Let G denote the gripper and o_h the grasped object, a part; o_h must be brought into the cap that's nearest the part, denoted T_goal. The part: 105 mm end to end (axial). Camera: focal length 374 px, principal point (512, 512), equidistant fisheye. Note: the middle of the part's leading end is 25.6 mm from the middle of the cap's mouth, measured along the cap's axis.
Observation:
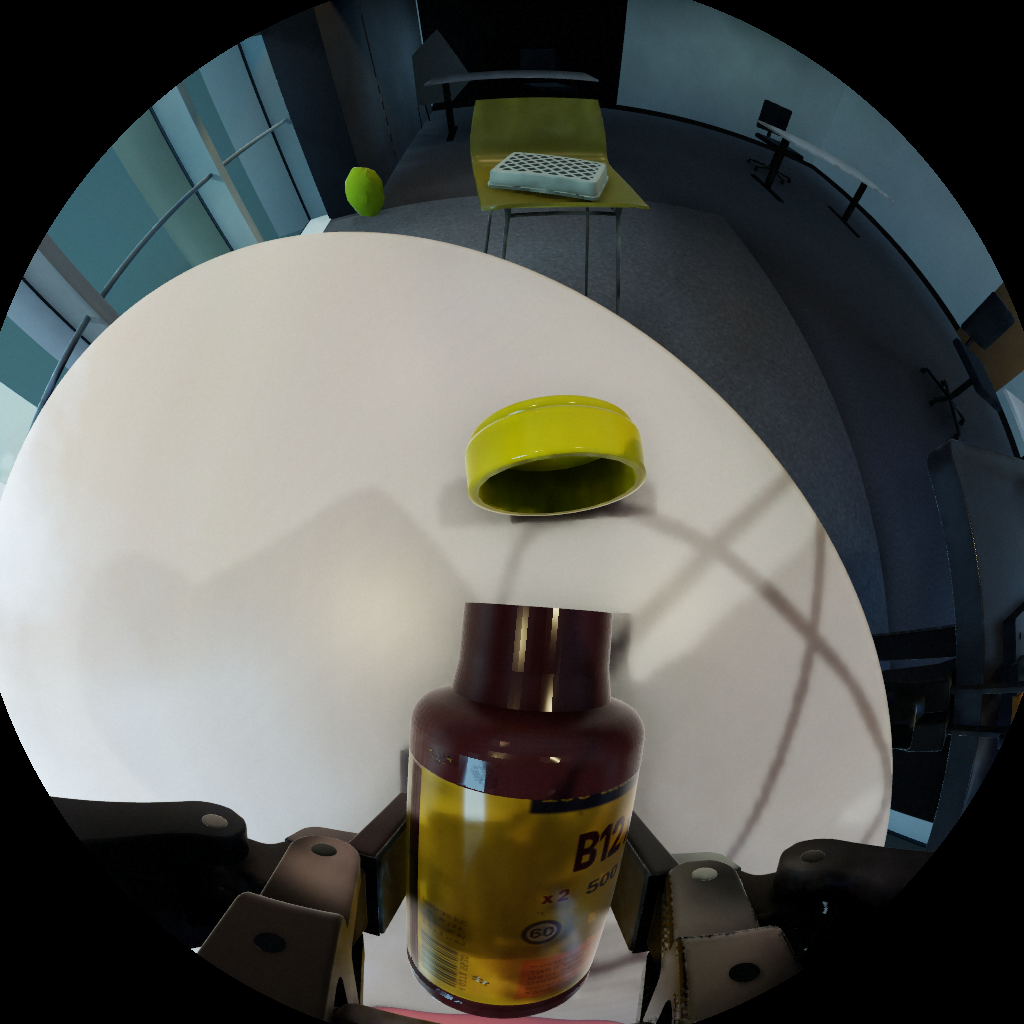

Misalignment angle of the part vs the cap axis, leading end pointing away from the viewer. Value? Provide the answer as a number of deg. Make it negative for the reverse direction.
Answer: +1.2

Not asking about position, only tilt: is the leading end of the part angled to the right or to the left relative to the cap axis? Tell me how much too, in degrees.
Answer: Right, 9.1°

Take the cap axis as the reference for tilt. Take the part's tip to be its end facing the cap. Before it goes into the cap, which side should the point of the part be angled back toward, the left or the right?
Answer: It should be angled back toward the left.

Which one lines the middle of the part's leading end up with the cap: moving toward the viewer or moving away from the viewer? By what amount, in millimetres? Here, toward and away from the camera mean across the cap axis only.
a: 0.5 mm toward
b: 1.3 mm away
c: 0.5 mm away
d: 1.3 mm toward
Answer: d

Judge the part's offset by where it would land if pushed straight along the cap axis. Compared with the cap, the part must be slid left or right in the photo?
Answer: Right

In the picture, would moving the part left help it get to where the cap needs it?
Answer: No

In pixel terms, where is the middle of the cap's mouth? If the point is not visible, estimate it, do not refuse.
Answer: (558, 490)

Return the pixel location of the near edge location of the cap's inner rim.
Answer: (558, 457)

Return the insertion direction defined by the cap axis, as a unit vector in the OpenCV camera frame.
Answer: [-0.07, -0.96, 0.29]

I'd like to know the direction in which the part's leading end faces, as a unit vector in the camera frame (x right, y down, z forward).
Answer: [0.09, -0.95, 0.29]

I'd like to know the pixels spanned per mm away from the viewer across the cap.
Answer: 1.5

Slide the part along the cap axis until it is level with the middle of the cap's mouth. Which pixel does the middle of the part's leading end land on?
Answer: (528, 495)
